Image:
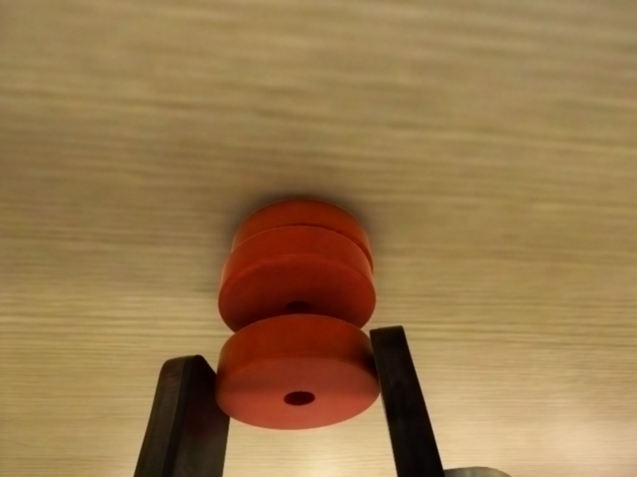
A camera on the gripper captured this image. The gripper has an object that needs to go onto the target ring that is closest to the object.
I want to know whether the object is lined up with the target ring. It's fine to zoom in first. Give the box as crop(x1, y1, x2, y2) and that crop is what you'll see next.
crop(160, 170, 460, 470)
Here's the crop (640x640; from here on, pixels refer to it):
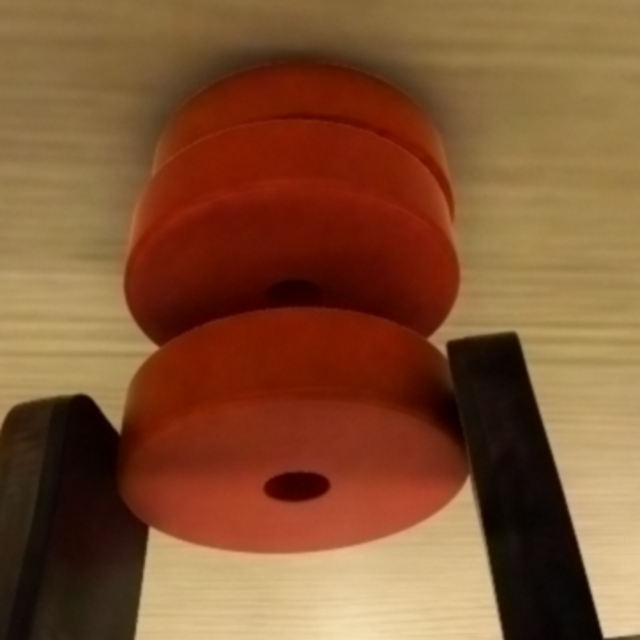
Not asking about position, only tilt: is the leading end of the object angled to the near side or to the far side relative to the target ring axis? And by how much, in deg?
0°
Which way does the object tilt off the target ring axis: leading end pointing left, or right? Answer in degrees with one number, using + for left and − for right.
1
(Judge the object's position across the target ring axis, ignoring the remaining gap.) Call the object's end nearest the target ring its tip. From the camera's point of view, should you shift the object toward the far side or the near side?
The near side
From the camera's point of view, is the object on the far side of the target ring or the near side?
The far side
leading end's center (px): [293, 400]
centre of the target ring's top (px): [294, 299]
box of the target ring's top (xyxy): [123, 183, 462, 388]
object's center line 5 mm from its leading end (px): [295, 443]
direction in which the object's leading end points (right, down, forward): [-0.06, -0.69, 0.72]
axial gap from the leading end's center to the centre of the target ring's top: 7 mm
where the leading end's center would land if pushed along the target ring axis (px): [292, 347]
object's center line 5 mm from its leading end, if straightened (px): [294, 443]
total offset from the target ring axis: 9 mm
